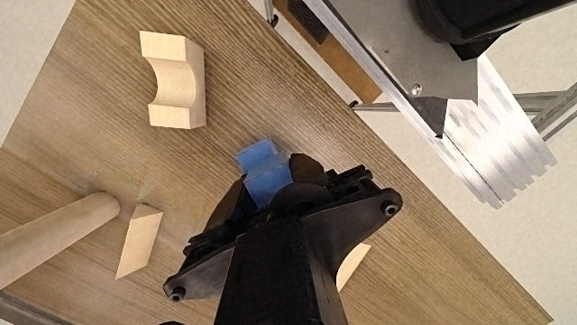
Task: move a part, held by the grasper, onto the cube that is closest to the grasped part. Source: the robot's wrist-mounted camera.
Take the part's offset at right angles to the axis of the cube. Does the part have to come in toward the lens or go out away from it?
in
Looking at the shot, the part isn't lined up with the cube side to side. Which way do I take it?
Left
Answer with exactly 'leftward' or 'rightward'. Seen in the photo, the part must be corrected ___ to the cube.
leftward
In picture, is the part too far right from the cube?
Yes
